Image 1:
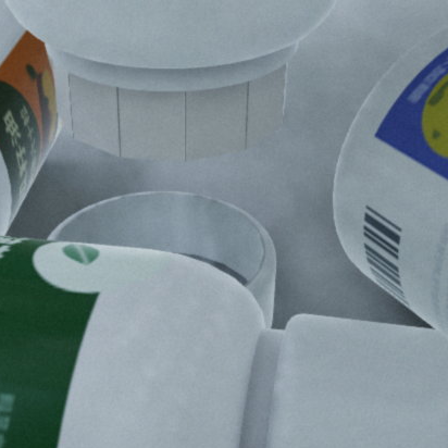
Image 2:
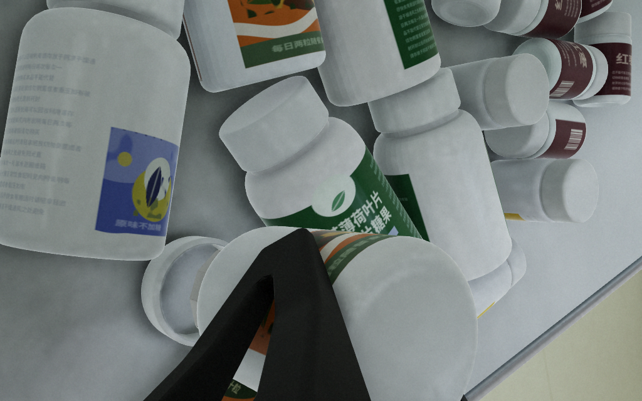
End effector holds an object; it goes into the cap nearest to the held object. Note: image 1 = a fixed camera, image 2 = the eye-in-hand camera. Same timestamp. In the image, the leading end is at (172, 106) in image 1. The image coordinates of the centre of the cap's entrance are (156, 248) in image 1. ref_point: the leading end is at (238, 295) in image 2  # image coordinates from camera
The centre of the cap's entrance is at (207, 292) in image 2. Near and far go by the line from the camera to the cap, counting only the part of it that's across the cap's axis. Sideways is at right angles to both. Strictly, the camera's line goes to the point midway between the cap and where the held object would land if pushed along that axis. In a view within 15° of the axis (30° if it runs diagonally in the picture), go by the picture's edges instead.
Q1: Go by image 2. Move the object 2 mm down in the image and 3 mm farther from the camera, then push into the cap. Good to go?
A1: Yes. It's already straight, so go ahead.

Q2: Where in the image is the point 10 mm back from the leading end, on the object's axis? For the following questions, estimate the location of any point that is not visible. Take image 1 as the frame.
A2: (171, 42)

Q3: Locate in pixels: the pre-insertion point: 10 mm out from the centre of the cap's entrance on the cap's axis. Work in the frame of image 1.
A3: (154, 197)

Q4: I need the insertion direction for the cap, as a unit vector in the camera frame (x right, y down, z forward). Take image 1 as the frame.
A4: [0.03, 0.83, 0.55]

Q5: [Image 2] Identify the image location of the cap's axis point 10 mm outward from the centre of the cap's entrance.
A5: (220, 297)

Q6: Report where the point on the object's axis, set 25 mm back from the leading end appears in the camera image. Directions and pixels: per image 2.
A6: (279, 307)

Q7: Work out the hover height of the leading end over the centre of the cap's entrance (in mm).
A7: 27

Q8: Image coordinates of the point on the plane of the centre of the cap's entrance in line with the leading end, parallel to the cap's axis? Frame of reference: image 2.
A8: (203, 284)

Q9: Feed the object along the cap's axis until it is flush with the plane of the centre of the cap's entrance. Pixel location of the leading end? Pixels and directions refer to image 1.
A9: (177, 253)
